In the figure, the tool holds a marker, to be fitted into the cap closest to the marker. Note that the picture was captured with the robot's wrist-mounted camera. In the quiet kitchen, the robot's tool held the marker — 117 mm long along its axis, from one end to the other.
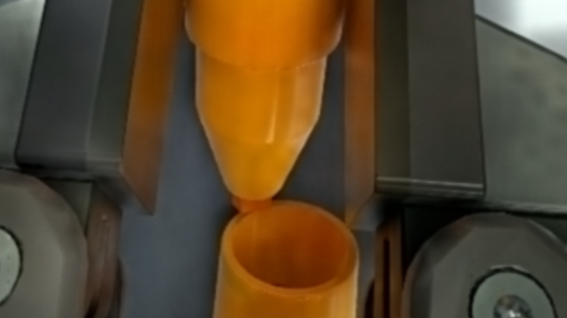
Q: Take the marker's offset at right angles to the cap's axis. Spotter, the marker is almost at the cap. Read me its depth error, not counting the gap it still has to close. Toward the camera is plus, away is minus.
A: -3.3 mm
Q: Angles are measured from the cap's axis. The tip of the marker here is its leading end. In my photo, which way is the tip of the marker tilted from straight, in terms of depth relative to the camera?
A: Away from the camera
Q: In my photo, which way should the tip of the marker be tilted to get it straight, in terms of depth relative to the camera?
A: Toward the camera
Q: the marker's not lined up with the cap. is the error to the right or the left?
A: to the left
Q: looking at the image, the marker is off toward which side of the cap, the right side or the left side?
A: the left side
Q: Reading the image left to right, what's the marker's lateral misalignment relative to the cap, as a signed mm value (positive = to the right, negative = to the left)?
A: -4.4 mm
